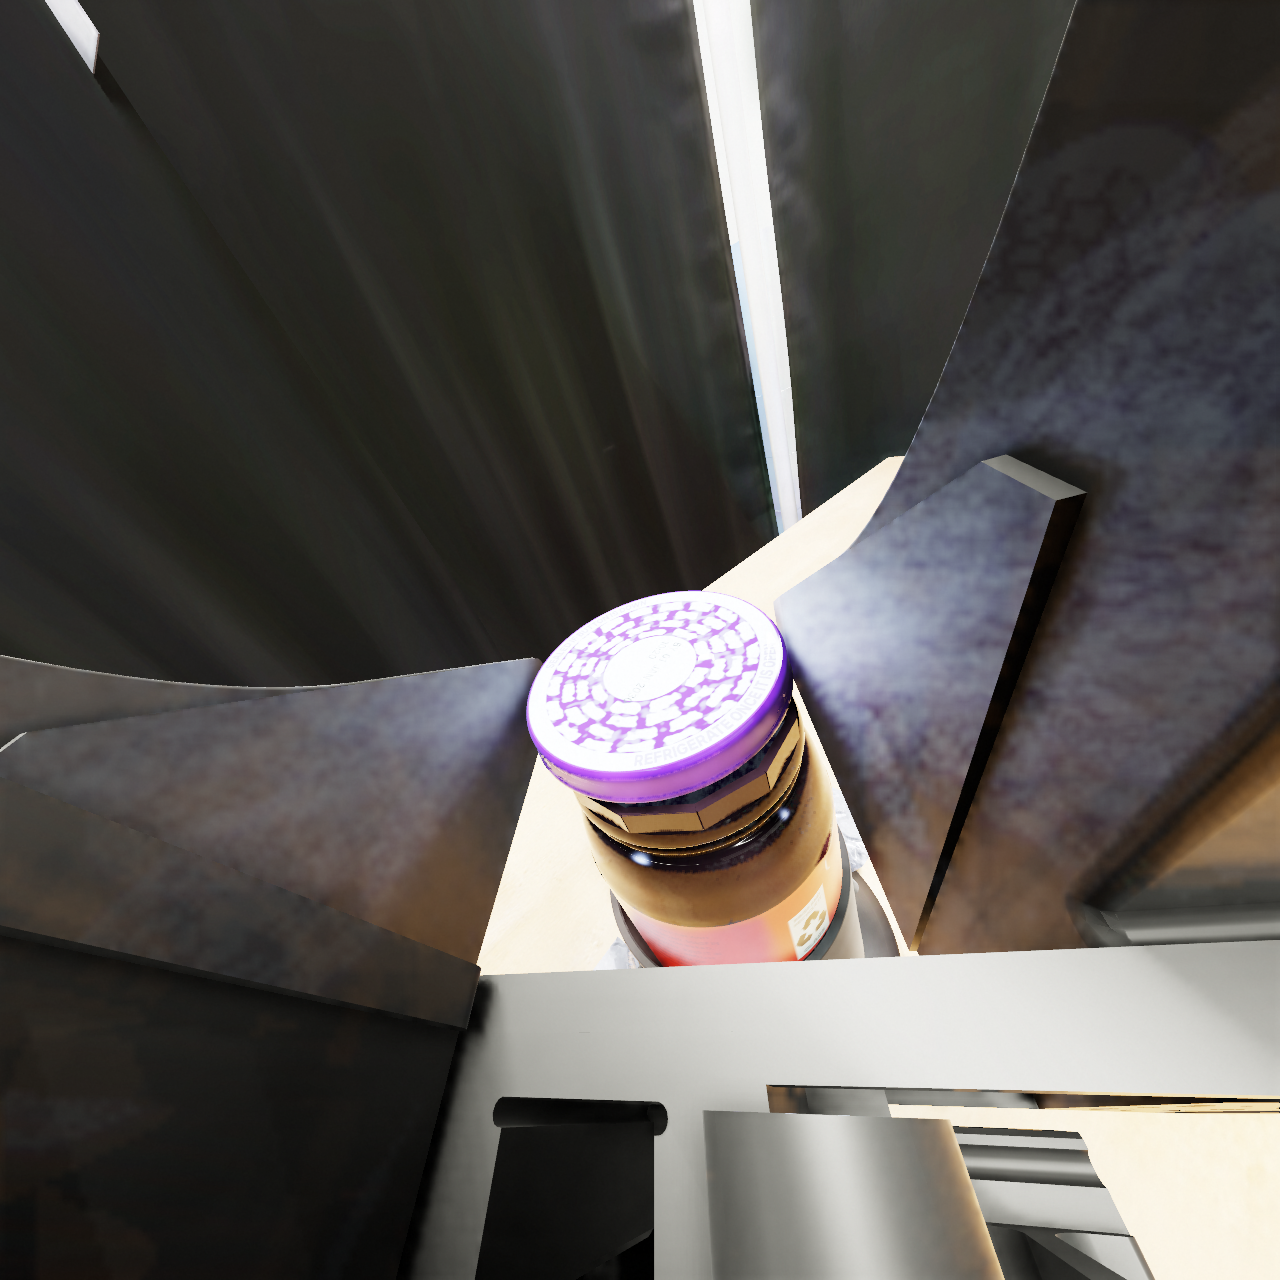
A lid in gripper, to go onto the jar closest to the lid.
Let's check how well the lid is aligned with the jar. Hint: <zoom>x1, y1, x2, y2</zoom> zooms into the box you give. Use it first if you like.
<zoom>480, 460, 920, 900</zoom>
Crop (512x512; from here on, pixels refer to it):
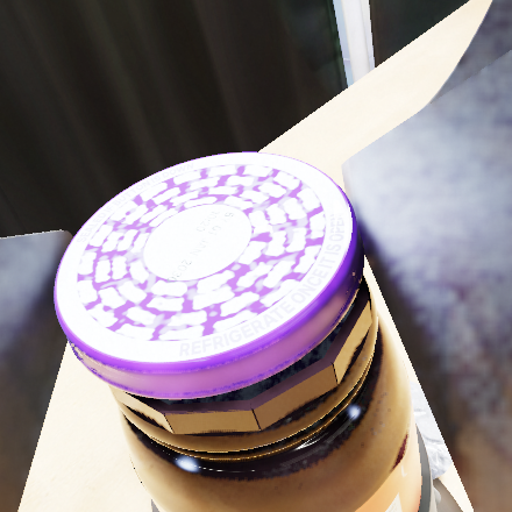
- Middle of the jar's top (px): [221, 289]
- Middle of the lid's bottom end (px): [205, 263]
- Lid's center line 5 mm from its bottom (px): [199, 246]
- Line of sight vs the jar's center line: 48.5°
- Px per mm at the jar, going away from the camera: 3.1
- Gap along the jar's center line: 4.0 mm
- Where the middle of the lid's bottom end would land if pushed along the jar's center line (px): [210, 276]
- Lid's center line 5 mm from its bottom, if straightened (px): [199, 246]
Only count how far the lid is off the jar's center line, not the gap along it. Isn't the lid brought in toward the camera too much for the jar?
No
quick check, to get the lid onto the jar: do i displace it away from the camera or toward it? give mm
toward the camera, 5.2 mm
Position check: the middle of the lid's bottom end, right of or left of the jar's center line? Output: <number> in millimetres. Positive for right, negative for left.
-1.3
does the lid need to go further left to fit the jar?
no
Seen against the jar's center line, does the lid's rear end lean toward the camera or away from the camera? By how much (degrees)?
Toward, 2.6°
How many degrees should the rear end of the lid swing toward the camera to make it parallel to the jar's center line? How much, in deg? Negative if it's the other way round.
-2.6
